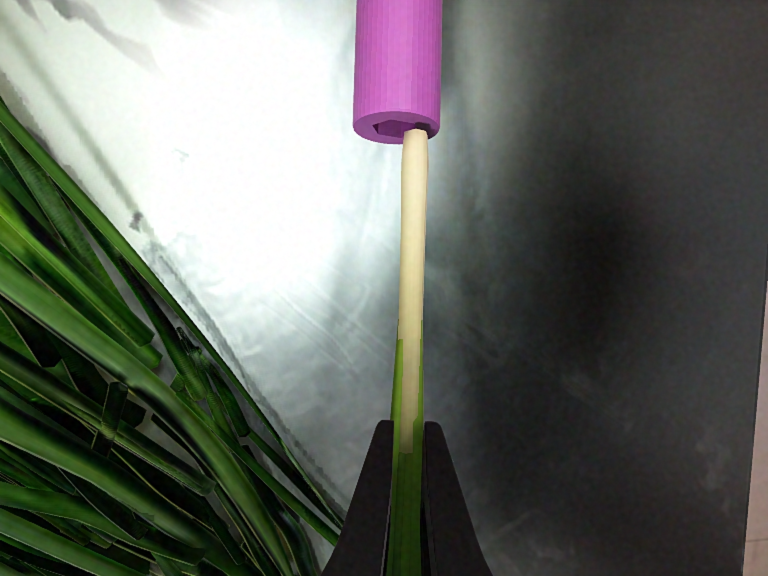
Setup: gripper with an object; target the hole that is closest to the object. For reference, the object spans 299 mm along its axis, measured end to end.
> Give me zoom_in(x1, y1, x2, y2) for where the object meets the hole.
zoom_in(320, 40, 540, 260)
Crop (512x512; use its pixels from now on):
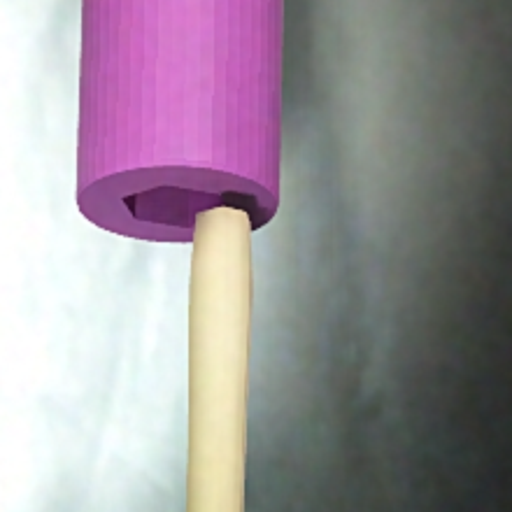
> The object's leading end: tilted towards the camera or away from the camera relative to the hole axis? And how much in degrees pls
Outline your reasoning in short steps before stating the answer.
If it were straight, the object would be seen about 68° from end-on
It's seen about 68° from end-on
Its back end leans 68 - 68 = 0°
Answer: 0 degrees
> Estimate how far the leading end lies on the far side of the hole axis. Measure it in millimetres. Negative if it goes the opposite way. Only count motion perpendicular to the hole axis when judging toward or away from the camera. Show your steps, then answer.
Leading end at (223, 206), hole at (177, 207)
Gap along the axis ≈ 1.8 mm
Pushed straight in, it lands at (224, 189)
Its miss has a component of 18.4 px towards the camera
Scale that way ≈ 3.7 px/mm
Offset = 18.4 / 3.7 = 5.0 mm
Answer: -5.0
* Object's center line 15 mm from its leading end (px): (219, 347)
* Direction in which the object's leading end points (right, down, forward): [0.03, -1.00, 0.09]
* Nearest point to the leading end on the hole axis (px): (176, 223)
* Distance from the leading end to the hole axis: 7.0 mm
